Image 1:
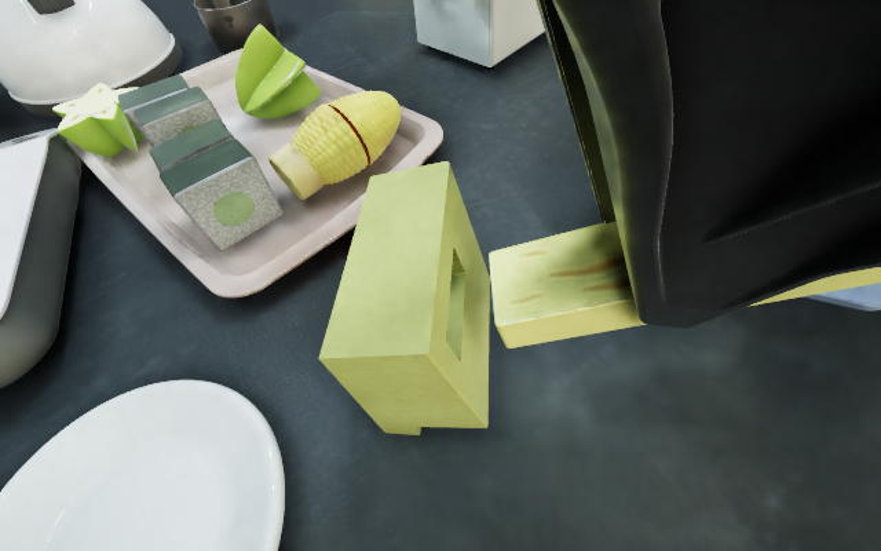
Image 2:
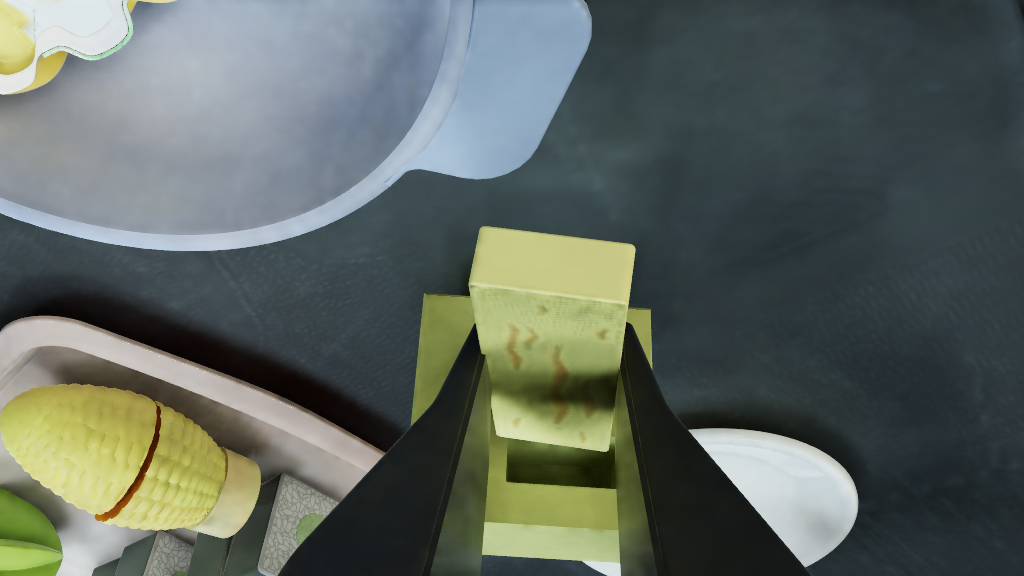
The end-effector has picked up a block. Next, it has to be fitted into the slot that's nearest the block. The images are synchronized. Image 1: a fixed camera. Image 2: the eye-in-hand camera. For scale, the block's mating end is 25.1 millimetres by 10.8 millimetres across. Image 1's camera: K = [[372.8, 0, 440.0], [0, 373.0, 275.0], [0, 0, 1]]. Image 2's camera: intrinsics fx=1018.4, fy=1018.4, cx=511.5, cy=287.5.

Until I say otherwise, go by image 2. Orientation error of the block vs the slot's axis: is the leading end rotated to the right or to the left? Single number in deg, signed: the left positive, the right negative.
-5
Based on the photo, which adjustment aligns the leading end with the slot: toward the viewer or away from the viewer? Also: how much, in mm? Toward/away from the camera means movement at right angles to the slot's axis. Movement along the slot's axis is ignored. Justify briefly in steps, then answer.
Image 2: leading end at [555, 421], slot at [565, 459]
Image 1: leading end at [496, 298], slot at [457, 302]
Let g be the gap along the axis, d the offset away from image 2's camera, and s the offset to the right in image 2
s ≈ -4.6 mm
In image 2 it looks 7.2 mm out along the axis: 0.37 g + 0.93 d + 0.02 s = 7.2
In image 1 it looks 10.4 mm out along the axis: 0.97 g + 0.18 d - 0.18 s = 10.4
Solving: g = 9.1 mm, d = 4.2 mm
Final answer: toward, 4.2 mm
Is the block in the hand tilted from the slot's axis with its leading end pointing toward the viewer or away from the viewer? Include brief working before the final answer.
If it were straight, the block would be seen about 24° from end-on
It's seen about 19° from end-on
Its tail end leans 24 - 19 = 5° toward the viewer, so its leading end points away from the viewer
Final answer: away
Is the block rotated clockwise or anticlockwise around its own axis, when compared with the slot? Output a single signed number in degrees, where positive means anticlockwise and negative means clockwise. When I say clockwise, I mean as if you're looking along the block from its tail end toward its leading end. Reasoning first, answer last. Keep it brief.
Across its leading end, its midline runs from [500, 413] to [611, 429]
Matched to the slot, that would run from [499, 420] to [611, 423]
So it's rolled about 7° clockwise
Final answer: -7
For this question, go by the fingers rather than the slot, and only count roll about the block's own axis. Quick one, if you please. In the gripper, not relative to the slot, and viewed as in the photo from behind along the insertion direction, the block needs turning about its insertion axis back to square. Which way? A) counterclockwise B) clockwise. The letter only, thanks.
A
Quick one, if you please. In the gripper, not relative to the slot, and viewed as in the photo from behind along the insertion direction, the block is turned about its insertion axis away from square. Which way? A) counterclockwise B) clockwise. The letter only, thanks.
B
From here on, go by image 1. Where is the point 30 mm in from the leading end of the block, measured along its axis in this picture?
[617, 271]
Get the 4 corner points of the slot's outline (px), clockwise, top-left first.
[453, 246], [465, 273], [460, 362], [445, 340]
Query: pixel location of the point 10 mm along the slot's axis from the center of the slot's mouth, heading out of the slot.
[495, 299]
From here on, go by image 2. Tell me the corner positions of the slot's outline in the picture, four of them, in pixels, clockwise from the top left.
[508, 429], [623, 437], [624, 489], [505, 482]
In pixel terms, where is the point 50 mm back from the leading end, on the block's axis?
[553, 330]
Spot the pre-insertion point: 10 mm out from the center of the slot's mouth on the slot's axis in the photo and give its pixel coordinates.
[570, 443]
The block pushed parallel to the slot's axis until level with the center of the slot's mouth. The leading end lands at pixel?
[551, 437]
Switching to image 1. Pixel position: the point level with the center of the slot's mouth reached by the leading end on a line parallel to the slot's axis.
[462, 301]
